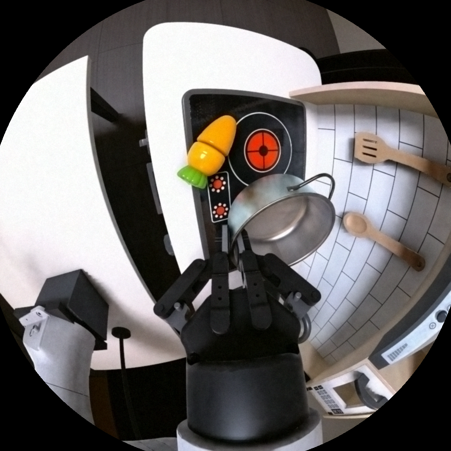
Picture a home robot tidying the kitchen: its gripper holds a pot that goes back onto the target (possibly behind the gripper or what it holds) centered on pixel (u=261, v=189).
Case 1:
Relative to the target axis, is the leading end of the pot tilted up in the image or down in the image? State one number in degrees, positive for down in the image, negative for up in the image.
-20
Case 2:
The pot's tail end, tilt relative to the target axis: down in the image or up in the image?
down
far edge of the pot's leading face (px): [292, 223]
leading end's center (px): [270, 210]
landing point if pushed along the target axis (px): [252, 200]
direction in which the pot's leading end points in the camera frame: [-0.17, -0.69, 0.70]
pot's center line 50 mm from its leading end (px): [287, 241]
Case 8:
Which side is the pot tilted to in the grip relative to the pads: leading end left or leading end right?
left
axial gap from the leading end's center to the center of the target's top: 42.4 mm
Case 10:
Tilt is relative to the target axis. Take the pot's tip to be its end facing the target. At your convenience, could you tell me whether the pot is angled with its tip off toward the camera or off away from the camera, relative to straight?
Away
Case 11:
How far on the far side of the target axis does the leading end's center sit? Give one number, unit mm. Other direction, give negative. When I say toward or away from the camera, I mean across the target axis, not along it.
-6.1
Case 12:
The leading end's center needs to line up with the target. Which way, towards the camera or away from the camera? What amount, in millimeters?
away, 6.1 mm
